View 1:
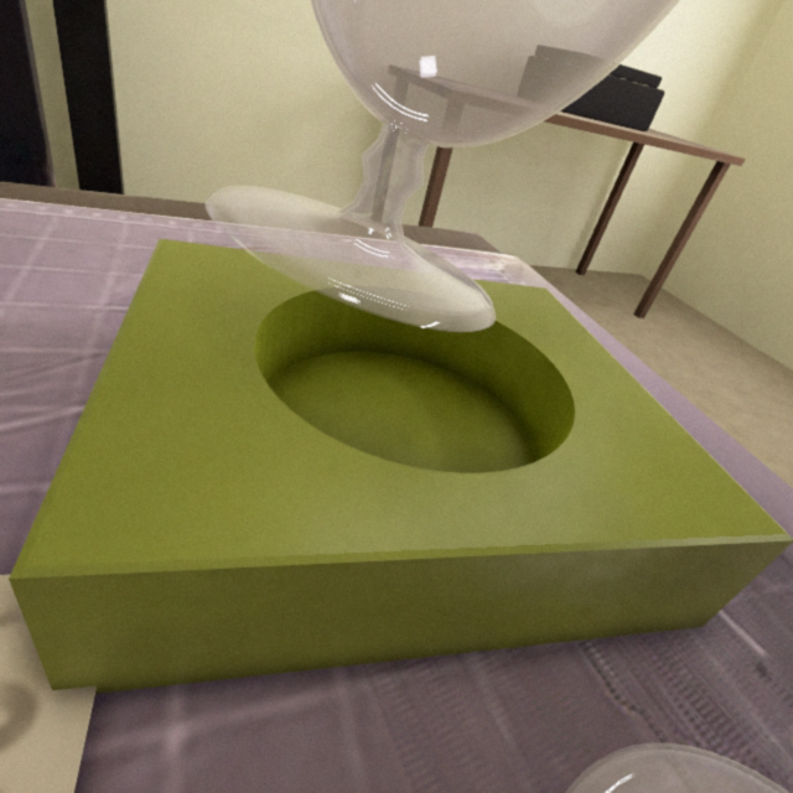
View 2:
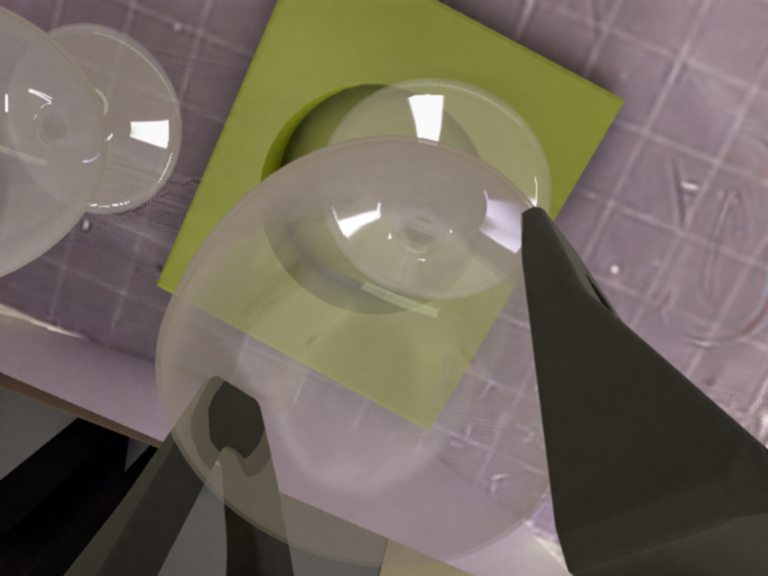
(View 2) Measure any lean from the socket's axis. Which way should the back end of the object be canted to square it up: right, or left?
It should be canted right.
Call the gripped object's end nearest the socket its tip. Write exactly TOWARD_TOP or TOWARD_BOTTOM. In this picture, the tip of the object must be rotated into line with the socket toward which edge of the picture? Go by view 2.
TOWARD_BOTTOM
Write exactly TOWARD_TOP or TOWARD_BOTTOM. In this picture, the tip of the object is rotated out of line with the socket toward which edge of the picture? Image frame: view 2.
TOWARD_TOP
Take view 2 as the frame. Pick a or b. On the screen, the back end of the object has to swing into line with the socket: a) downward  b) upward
b
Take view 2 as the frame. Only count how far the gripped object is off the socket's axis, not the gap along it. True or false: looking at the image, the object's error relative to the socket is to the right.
True
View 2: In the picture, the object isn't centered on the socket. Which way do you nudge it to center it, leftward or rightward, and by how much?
Leftward, 20 mm
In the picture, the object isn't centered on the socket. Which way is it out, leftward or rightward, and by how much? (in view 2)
Rightward, 20 mm
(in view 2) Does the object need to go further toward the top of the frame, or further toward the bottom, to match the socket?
Further toward the bottom
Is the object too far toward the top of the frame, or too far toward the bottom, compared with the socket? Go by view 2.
Too far toward the top
